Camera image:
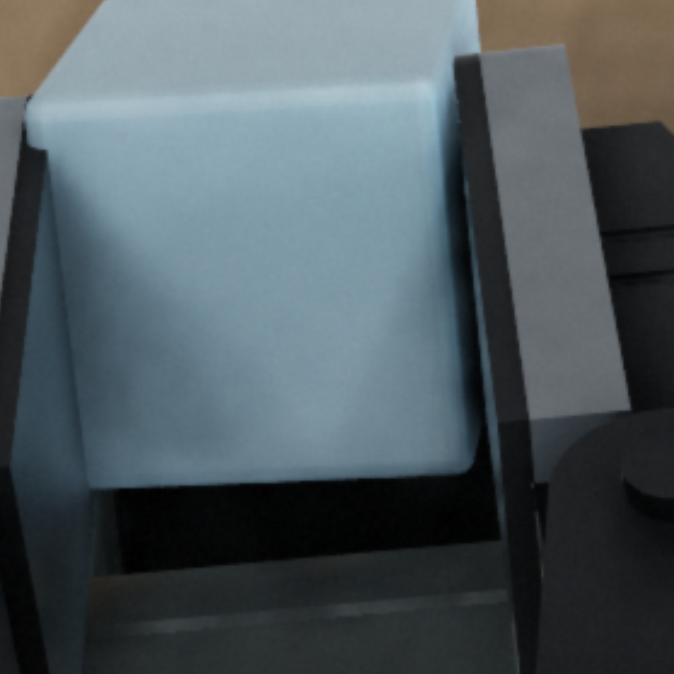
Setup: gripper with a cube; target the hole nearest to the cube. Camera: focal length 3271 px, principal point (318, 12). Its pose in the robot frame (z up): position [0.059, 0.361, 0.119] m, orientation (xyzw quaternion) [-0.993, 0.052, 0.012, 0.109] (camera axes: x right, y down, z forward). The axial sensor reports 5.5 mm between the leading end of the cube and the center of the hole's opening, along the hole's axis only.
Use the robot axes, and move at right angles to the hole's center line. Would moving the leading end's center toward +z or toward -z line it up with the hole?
-z

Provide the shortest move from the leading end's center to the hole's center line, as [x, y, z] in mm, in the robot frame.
[-0.4, 1.5, -2.9]

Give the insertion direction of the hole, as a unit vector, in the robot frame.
[-0.01, -0.89, -0.45]

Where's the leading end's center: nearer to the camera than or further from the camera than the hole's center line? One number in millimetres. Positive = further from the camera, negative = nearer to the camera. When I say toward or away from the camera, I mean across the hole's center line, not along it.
-3.3

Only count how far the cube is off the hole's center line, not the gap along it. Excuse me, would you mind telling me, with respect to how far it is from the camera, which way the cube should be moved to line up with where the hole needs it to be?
Farther from the camera

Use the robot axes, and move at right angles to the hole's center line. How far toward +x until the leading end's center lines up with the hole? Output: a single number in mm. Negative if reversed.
-0.4

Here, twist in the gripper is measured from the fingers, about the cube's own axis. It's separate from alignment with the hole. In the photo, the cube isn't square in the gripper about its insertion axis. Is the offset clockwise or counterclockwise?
Clockwise

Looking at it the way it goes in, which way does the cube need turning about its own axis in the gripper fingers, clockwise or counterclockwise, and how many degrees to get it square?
6.9° counterclockwise

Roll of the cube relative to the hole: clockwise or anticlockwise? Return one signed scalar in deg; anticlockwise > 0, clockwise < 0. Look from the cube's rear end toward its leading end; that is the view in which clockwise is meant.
-7.7

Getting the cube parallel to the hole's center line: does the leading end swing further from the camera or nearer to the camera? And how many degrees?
nearer, 0.3°
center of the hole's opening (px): (300, 472)
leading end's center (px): (298, 409)
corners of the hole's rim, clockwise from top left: (105, 414), (497, 378), (521, 538), (78, 578)
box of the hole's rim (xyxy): [78, 378, 521, 578]
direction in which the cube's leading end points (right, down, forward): [0.10, 0.96, 0.25]
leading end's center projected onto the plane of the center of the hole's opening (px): (306, 492)
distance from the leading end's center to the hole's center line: 3.3 mm
